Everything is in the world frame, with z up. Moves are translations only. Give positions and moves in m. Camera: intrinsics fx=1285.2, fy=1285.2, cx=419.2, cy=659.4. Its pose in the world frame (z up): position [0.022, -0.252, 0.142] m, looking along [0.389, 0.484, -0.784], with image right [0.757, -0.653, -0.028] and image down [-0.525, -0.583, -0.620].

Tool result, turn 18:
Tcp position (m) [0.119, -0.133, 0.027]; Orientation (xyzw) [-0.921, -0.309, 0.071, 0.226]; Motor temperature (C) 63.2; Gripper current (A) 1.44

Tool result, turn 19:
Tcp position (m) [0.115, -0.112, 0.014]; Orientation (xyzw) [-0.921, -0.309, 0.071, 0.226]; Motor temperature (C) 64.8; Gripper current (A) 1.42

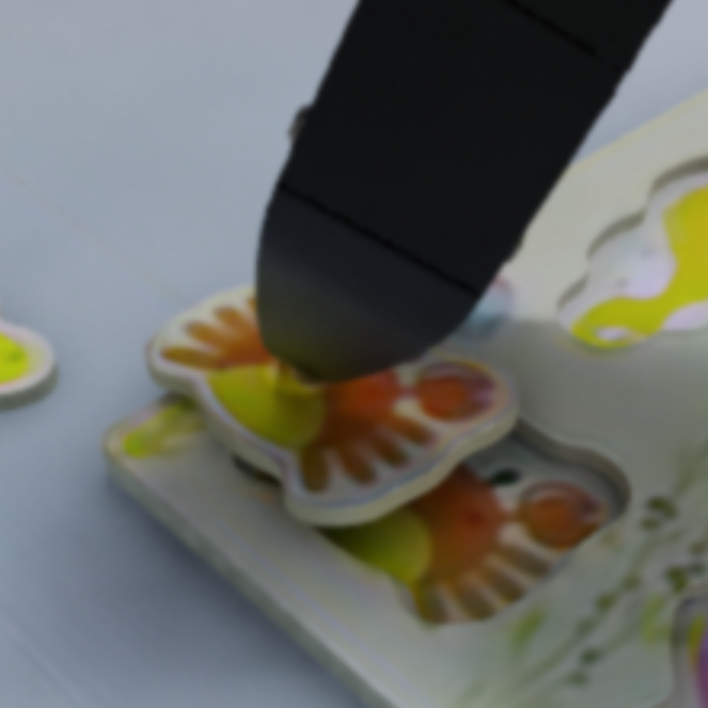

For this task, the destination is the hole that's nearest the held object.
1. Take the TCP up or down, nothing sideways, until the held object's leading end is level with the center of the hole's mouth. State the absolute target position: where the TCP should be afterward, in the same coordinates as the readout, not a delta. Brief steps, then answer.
Now at [0.115, -0.112, 0.014]
Move by [0.000, 0.000, -0.003]
x: 0.115 + 0.000 = 0.115
y: -0.112 + 0.000 = -0.112
z: 0.014 - 0.003 = 0.011
Answer: [0.115, -0.112, 0.011]

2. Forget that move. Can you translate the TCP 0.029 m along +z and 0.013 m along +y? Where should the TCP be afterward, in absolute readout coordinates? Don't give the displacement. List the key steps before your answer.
Now at [0.115, -0.112, 0.014]
Move by [0.000, 0.013, 0.029]
x: 0.115 + 0.000 = 0.115
y: -0.112 + 0.013 = -0.099
z: 0.014 + 0.029 = 0.043
Answer: [0.115, -0.099, 0.043]

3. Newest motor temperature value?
64.8 C

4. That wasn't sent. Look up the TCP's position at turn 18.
[0.119, -0.133, 0.027]
